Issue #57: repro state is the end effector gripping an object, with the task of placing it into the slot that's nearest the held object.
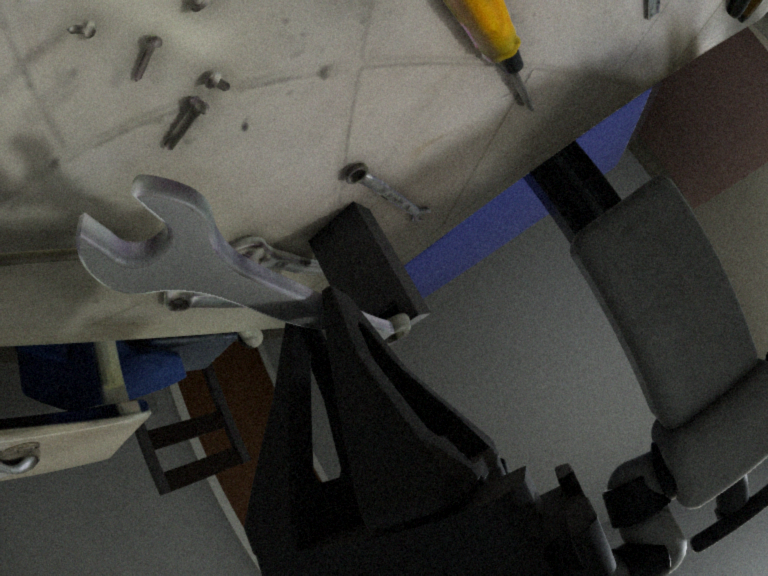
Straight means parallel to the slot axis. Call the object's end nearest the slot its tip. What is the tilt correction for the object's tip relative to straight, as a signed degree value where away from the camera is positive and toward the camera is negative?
-5°
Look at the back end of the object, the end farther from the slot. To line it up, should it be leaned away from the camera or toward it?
Away
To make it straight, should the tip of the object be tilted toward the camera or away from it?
The tip should be tilted 5° toward the camera.
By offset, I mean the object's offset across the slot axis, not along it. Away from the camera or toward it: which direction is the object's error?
Toward the camera.
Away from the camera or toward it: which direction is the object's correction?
Away from the camera.
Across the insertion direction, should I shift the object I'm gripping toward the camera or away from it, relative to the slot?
I should shift it away from the camera.
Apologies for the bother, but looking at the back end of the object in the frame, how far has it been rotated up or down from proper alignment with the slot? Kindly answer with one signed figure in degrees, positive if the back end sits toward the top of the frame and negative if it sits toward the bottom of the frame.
+13°
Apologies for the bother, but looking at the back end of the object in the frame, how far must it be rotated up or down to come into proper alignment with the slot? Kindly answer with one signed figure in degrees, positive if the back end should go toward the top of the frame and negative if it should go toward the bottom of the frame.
-13°
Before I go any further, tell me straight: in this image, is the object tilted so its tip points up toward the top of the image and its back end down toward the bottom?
No
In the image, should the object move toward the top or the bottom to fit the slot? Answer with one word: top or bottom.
top
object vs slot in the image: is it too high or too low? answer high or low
low
